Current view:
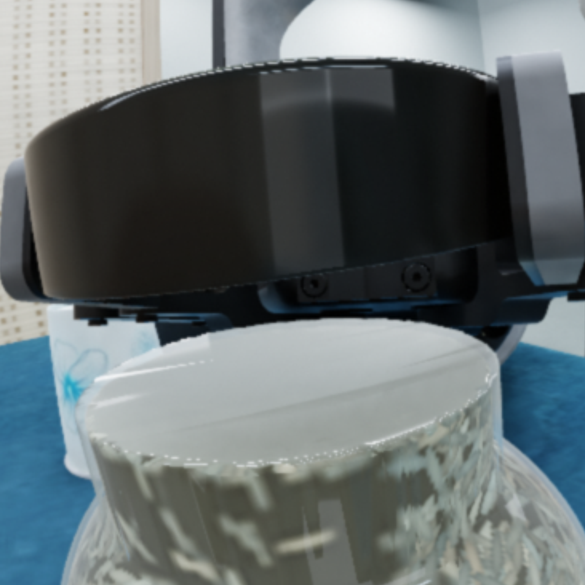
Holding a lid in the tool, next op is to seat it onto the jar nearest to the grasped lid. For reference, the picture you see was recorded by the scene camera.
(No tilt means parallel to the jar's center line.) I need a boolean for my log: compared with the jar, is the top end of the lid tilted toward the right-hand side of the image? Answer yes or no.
no

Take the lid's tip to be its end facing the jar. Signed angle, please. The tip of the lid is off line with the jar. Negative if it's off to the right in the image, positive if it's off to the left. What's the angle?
-2°

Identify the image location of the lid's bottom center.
[282, 245]

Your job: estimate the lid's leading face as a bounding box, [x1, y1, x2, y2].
[45, 218, 524, 300]

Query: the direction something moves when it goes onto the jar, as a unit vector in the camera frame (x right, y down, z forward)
[0.08, 0.97, 0.22]

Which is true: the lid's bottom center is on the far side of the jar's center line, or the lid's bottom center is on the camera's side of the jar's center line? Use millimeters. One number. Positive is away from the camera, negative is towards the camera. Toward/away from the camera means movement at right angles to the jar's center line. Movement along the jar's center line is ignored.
4

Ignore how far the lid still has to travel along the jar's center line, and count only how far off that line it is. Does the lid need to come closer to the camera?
Yes.

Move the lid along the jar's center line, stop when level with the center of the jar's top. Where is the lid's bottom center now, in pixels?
[294, 354]

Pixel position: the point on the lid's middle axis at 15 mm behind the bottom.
[269, 137]

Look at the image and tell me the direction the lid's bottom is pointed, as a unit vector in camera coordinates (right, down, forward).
[0.10, 0.97, 0.23]

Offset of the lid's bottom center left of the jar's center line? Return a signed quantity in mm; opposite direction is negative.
-2

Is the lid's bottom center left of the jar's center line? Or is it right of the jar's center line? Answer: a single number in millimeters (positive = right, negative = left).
2

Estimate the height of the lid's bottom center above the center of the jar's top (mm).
16 mm

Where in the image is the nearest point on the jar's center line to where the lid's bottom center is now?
[269, 249]

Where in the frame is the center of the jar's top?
[282, 363]
